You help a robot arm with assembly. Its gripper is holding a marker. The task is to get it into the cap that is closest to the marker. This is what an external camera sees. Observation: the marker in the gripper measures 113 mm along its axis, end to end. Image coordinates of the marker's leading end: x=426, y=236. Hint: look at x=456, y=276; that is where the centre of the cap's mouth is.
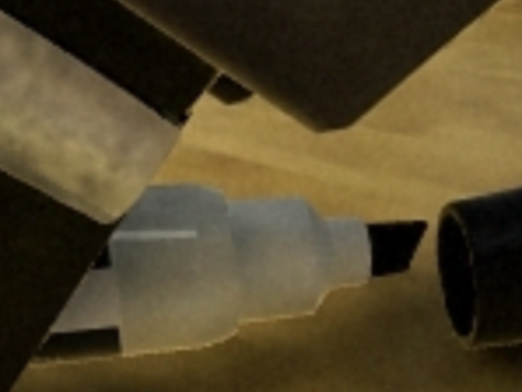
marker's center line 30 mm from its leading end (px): x=133, y=262
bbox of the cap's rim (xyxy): [439, 214, 475, 337]
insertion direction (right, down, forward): [0.98, -0.17, 0.12]
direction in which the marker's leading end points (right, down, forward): [0.98, -0.11, 0.17]
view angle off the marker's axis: 74°
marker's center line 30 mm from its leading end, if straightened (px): x=136, y=281
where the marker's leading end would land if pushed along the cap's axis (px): x=452, y=232

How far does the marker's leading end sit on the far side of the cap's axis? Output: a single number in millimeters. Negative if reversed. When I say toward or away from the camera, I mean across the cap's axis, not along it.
-1.1

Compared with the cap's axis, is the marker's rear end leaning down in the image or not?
no
